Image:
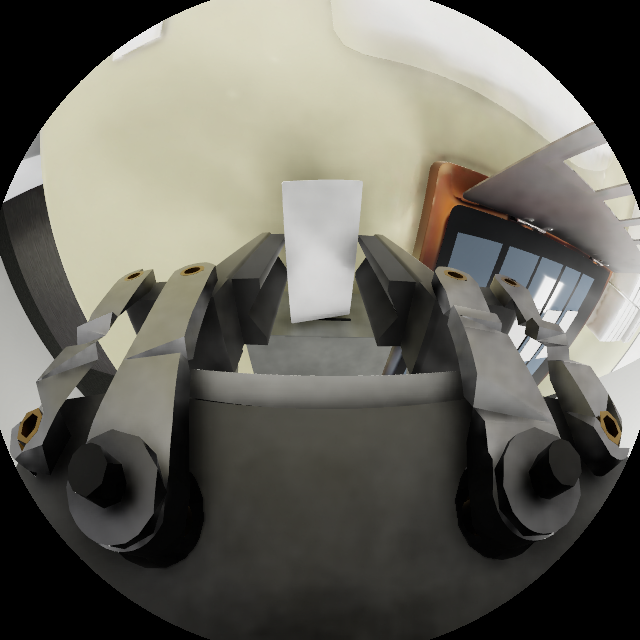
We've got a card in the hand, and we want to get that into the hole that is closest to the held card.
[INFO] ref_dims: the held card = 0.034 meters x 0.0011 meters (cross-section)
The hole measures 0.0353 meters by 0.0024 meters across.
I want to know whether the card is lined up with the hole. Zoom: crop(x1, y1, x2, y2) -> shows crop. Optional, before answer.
crop(240, 160, 450, 370)
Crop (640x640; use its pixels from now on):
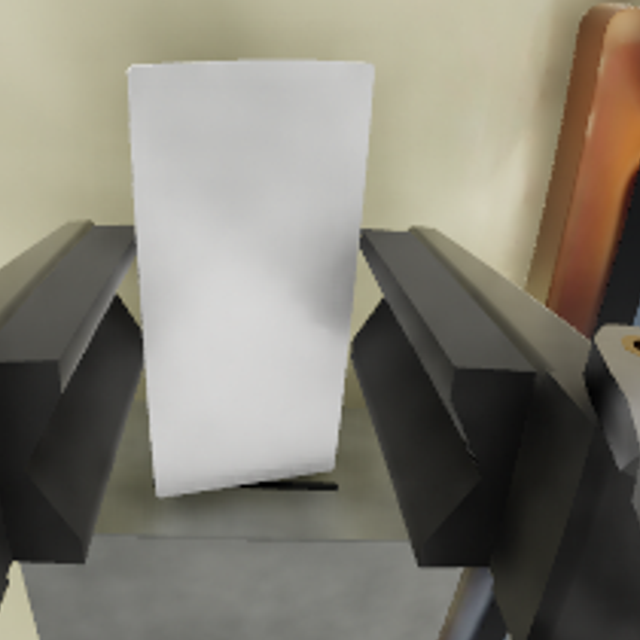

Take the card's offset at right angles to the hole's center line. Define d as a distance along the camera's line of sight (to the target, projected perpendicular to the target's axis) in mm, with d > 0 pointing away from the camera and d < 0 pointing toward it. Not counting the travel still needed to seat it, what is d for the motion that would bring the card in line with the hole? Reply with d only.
1.5

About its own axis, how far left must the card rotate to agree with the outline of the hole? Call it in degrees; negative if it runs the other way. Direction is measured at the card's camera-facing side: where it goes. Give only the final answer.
14

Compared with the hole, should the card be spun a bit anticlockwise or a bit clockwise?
clockwise
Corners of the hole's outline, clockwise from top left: (153, 478), (337, 483), (338, 491), (152, 486)

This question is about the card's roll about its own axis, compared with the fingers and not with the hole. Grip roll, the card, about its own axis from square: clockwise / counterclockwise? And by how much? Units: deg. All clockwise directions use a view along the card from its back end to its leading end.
Counterclockwise, 14 degrees

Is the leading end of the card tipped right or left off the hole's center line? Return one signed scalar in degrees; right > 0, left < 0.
1
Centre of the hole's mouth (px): (245, 484)
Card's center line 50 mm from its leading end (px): (252, 224)
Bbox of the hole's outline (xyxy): [152, 478, 338, 491]
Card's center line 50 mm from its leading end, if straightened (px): (261, 220)
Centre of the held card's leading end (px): (246, 482)
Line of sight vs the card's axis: 49 degrees

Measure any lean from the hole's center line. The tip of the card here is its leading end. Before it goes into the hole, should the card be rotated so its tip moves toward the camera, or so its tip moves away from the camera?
It should be rotated so its tip moves toward the camera.

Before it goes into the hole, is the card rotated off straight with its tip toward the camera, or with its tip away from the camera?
It's rotated with its tip away from the camera.
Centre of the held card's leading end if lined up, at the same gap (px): (246, 476)
